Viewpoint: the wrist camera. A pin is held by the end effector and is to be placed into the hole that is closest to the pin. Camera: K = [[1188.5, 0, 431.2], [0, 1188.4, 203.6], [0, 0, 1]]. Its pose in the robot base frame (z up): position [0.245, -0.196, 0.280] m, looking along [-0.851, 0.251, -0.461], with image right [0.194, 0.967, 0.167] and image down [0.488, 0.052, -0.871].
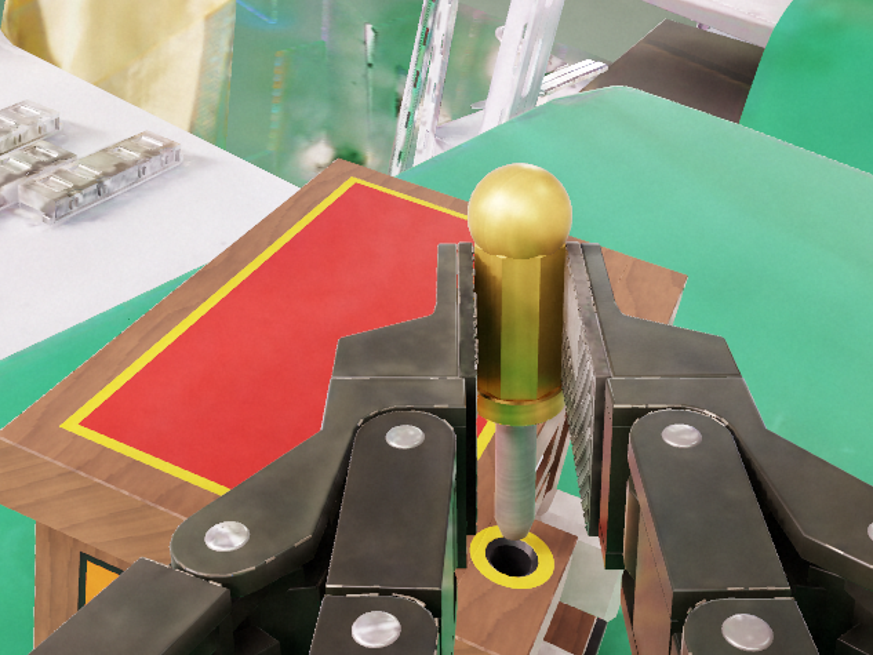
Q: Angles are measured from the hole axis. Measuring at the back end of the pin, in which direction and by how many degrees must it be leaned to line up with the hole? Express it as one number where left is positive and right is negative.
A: -11°
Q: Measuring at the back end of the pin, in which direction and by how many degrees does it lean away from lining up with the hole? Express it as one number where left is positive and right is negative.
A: +11°
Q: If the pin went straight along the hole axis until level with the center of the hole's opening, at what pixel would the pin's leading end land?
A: [510, 547]
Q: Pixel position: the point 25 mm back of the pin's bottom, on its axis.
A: [516, 393]
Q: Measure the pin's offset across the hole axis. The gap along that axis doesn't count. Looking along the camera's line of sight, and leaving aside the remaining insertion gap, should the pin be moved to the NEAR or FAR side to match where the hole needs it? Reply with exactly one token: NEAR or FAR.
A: NEAR
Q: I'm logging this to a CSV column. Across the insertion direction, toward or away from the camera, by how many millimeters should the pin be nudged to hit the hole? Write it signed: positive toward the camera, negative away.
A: 2
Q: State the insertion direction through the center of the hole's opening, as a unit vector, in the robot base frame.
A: [0.00, 0.00, -1.00]
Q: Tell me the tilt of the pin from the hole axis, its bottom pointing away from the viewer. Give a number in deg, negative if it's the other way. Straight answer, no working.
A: -1
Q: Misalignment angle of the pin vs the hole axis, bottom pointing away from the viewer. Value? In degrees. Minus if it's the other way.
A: -1
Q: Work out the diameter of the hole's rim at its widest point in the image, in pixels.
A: 48
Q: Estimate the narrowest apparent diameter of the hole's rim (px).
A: 33
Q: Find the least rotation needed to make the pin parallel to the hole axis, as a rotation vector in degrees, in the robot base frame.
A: [-10, 6, 0]
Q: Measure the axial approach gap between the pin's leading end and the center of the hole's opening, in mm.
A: 3
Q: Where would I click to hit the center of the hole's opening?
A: [512, 556]
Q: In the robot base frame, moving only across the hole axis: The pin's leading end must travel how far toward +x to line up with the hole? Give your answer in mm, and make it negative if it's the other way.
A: 2
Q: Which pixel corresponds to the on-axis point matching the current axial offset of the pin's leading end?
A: [516, 541]
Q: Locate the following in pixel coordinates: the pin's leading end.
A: [514, 532]
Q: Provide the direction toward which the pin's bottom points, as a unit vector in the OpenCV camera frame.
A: [0.02, 0.91, 0.41]
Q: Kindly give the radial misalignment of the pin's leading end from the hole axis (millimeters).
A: 2
